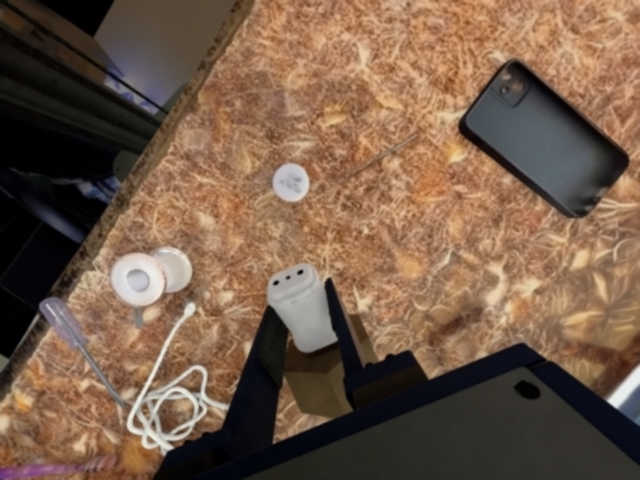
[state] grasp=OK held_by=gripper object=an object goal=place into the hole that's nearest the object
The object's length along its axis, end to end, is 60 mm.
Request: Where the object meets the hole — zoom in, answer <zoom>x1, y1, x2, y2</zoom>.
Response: <zoom>220, 250, 390, 420</zoom>
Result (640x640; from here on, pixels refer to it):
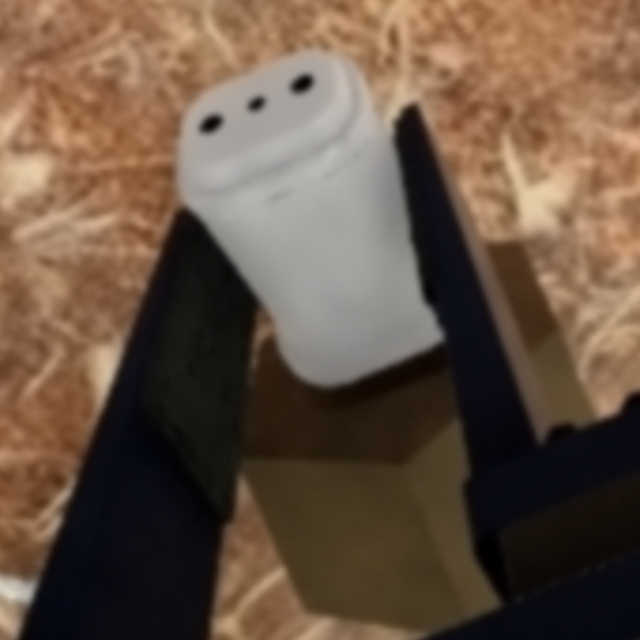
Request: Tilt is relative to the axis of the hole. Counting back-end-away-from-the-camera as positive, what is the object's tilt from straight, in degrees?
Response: -24 degrees
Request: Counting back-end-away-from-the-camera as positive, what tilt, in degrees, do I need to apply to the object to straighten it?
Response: 24 degrees
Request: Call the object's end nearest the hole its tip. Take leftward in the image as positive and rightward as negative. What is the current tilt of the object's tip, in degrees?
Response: -6°
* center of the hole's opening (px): (392, 335)
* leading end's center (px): (375, 295)
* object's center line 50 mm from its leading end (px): (278, 139)
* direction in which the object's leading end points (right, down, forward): [0.36, 0.79, 0.50]
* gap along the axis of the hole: 10 mm
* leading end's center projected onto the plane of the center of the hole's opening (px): (392, 335)
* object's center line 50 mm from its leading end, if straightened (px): (287, 86)
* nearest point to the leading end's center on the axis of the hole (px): (375, 295)
